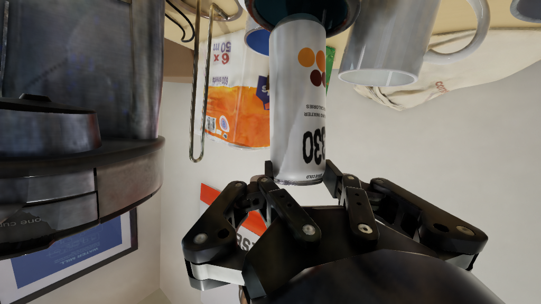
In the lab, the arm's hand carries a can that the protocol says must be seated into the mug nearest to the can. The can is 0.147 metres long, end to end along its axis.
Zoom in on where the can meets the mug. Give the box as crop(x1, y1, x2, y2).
crop(180, 0, 450, 270)
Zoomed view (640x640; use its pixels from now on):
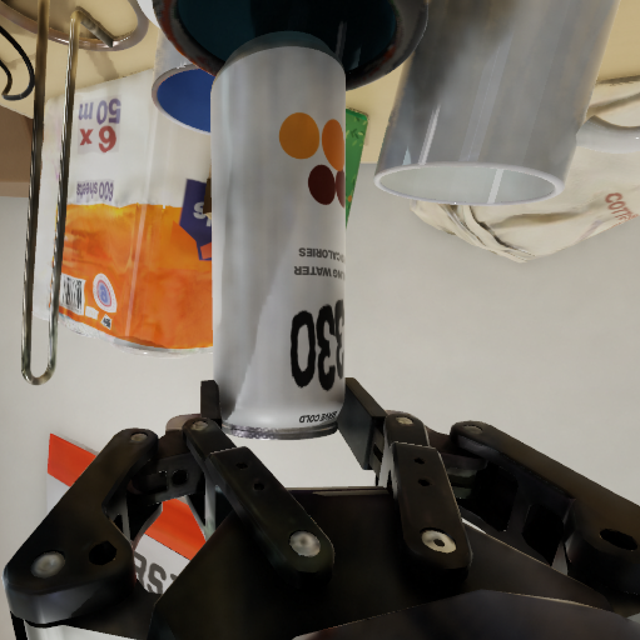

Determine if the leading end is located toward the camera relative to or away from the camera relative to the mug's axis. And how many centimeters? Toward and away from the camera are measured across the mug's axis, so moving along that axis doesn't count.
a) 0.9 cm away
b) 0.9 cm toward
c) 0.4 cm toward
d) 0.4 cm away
d

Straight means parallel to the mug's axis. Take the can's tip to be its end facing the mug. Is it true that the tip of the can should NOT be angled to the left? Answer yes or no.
yes

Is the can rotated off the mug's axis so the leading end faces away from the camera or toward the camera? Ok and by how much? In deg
11° away

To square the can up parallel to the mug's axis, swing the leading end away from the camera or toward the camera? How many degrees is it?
11° toward

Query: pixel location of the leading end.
[276, 73]

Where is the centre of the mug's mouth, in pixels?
[280, 37]

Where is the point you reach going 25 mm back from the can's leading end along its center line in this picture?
[277, 134]

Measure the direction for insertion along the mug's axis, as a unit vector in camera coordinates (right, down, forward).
[0.15, -0.96, -0.22]

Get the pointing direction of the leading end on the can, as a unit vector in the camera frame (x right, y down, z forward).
[-0.02, -1.00, -0.02]

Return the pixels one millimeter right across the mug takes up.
2.5

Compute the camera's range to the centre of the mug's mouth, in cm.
20.8 cm

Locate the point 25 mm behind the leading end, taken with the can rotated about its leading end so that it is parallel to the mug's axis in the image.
[265, 138]

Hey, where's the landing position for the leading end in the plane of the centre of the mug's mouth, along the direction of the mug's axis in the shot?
[281, 43]
